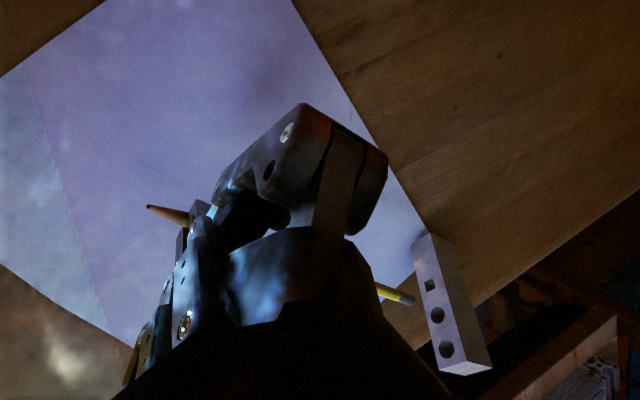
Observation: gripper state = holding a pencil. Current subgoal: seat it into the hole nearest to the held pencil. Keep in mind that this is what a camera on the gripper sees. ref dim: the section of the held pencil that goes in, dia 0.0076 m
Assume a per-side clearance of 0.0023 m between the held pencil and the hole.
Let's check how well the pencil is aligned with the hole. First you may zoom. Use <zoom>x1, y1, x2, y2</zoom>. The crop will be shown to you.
<zoom>360, 260, 460, 360</zoom>
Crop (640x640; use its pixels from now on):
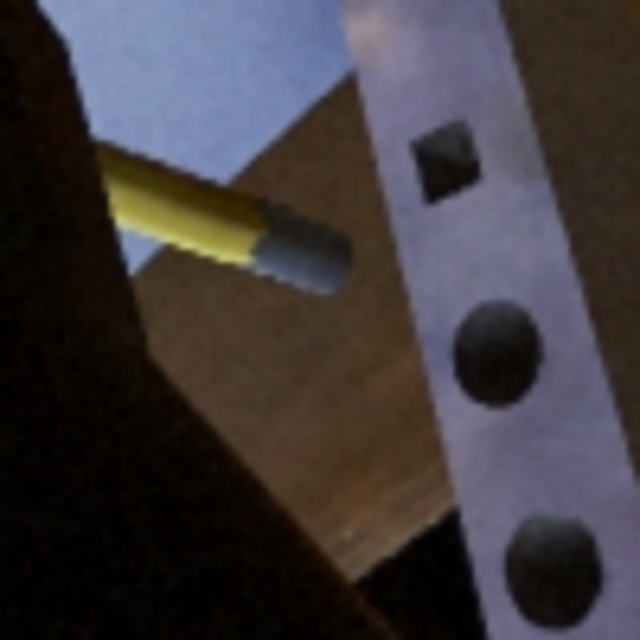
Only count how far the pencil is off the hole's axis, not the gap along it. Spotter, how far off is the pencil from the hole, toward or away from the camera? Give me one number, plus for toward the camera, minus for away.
-2.2 mm
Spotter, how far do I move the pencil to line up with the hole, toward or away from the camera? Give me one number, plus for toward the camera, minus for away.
+2.2 mm
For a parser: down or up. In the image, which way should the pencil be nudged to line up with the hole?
down
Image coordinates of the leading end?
(330, 261)
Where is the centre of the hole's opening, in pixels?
(496, 353)
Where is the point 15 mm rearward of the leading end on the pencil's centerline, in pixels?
(235, 227)
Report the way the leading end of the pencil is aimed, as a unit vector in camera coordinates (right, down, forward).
[0.79, 0.38, 0.49]
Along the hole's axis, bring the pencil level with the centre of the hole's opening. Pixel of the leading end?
(488, 317)
